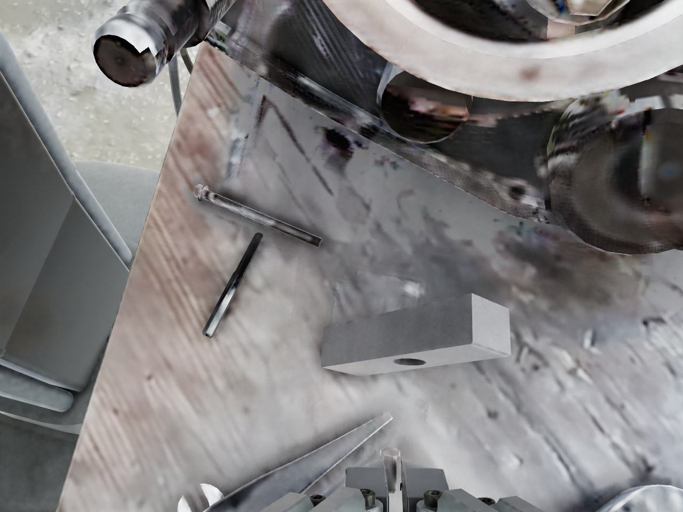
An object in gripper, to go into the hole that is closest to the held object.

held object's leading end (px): [390, 447]
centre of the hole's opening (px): [409, 362]
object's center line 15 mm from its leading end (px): [389, 490]
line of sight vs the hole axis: 78.1 degrees
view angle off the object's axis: 86.8 degrees
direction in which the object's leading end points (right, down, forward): [0.04, -0.93, 0.36]
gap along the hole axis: 32 mm
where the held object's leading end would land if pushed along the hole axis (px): [392, 362]
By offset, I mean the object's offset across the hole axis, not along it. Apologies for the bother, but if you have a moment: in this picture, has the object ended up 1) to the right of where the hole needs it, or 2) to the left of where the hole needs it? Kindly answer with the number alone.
2
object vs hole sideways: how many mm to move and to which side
7 mm, right
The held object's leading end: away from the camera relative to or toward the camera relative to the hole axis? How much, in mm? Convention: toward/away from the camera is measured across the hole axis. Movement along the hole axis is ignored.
away, 3 mm
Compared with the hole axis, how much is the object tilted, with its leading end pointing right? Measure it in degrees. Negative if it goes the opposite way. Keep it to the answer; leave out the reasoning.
-1.4
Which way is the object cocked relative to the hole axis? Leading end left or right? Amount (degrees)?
left, 1.4 degrees
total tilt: 1.7 degrees
